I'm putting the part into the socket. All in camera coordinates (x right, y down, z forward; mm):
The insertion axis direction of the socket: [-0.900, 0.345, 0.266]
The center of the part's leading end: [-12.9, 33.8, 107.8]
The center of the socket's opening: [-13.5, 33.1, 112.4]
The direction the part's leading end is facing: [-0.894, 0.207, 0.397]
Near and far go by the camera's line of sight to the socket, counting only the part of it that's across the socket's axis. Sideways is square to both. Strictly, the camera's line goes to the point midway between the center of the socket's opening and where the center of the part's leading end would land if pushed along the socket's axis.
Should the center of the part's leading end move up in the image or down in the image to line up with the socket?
up

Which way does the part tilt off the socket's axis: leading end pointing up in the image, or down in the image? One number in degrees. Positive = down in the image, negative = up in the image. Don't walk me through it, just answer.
-9

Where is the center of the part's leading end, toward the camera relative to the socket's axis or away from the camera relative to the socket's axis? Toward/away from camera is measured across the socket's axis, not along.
toward

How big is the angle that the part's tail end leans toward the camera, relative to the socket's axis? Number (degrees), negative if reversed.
6
